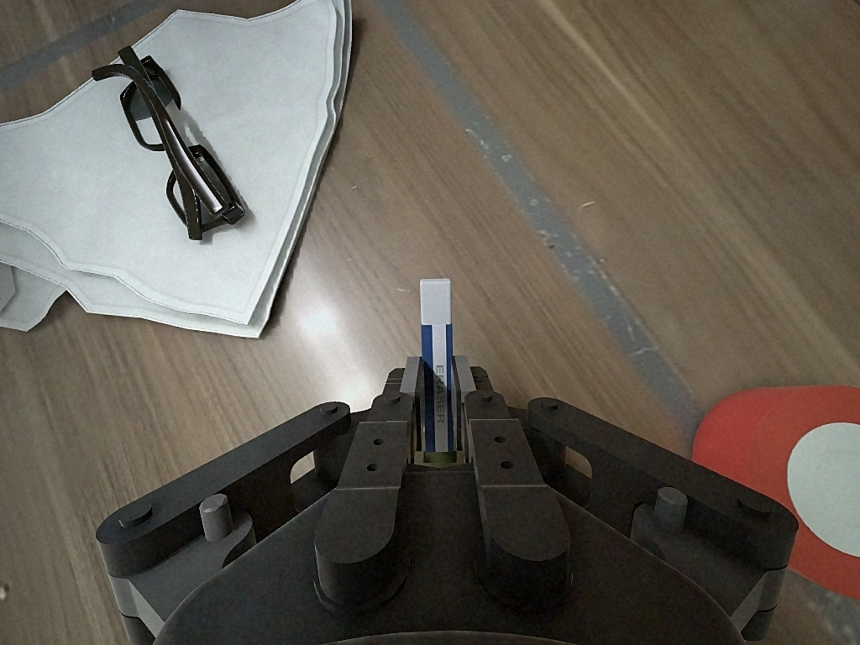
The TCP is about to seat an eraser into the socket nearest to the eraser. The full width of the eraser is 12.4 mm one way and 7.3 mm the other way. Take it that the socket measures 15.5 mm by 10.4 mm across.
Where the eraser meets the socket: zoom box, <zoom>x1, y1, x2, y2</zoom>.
<zoom>380, 330, 550, 500</zoom>
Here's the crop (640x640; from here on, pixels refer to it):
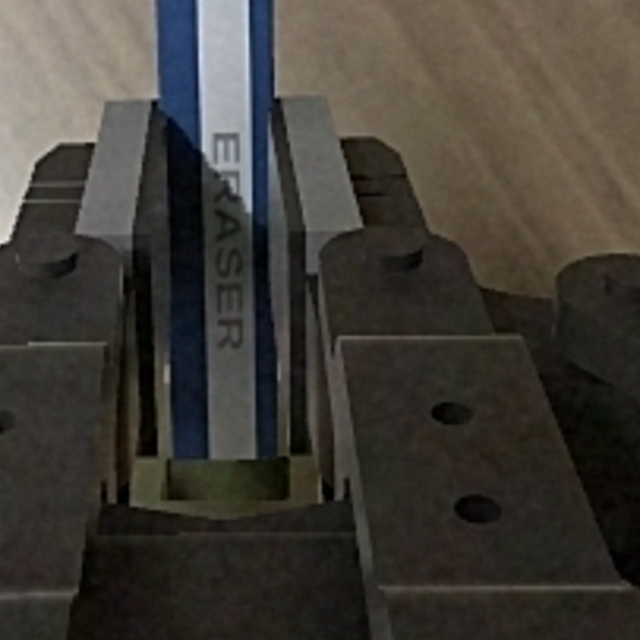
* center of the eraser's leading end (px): (224, 443)
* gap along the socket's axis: 7.0 mm
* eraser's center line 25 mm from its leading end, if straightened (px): (215, 240)

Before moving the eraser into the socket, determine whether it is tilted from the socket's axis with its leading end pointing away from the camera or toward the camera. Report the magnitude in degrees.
away, 7°

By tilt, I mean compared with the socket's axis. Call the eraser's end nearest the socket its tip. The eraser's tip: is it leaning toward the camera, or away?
away
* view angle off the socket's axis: 61°
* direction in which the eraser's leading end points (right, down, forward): [0.03, 0.96, 0.27]
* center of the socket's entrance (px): (225, 478)

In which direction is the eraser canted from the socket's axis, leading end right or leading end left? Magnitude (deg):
left, 1°

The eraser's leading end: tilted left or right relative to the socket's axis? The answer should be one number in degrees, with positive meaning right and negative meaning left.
-1
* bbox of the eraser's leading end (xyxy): [171, 424, 278, 463]
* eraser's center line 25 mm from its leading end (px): (219, 250)

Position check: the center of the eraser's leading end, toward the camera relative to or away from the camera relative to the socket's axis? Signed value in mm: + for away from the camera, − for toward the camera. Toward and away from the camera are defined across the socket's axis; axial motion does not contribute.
-4.8
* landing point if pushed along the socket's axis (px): (226, 498)
